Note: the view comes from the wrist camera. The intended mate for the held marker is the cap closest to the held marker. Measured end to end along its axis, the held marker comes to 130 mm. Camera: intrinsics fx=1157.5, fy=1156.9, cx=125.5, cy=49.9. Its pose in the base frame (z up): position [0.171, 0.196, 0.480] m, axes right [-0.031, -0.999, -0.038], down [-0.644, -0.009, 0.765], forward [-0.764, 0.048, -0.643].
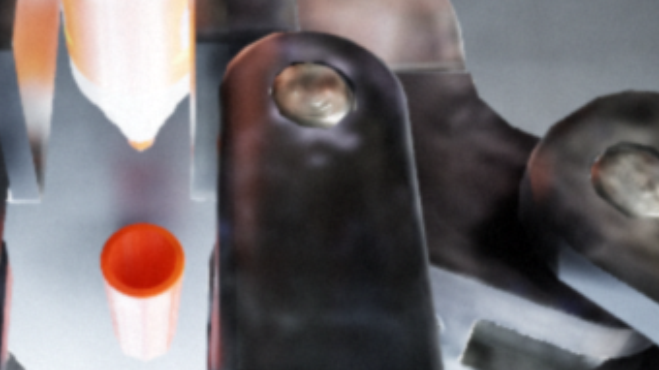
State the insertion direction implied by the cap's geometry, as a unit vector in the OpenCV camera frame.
[0.03, 0.64, 0.76]
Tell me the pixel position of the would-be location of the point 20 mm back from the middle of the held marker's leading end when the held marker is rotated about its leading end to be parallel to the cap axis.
(138, 54)
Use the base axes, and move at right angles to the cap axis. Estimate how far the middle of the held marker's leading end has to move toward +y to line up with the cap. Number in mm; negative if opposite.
0.6
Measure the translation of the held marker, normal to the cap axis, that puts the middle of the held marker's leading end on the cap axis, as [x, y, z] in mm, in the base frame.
[0.0, 0.6, -4.6]
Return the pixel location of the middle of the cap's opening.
(142, 259)
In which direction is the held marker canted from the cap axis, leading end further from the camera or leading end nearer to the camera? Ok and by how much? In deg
further, 10 deg
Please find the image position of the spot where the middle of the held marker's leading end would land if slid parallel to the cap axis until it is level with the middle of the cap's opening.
(145, 283)
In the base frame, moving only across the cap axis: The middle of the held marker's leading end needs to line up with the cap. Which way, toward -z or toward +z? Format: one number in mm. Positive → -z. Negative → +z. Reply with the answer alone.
4.6
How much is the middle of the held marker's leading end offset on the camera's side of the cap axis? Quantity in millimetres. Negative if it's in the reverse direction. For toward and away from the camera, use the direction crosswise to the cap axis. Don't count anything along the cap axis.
4.6
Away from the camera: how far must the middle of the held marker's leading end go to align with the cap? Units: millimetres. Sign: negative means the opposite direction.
4.6
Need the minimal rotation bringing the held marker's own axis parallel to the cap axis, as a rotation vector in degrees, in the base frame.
[0, 10, 0]
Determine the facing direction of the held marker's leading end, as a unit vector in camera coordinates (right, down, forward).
[0.04, 0.50, 0.87]
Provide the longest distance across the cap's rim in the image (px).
67 px
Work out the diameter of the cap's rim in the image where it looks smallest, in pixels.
58 px
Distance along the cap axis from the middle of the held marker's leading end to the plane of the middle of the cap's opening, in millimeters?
39.2 mm
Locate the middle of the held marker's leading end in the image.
(141, 146)
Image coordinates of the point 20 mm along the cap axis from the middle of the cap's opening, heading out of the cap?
(140, 193)
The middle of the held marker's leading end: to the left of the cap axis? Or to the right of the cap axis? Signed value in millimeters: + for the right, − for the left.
0.4
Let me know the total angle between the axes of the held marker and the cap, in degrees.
10 deg
